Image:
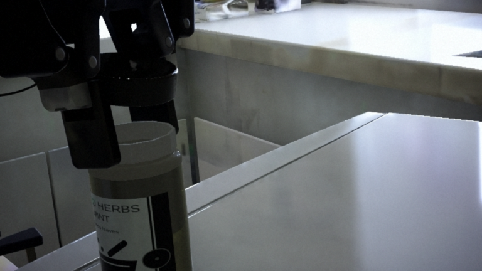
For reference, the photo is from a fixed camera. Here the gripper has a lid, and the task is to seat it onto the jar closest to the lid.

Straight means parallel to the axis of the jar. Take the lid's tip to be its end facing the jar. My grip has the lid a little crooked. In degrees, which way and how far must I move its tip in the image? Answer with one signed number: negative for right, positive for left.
-9°
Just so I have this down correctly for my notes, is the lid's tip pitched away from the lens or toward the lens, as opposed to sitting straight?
Away
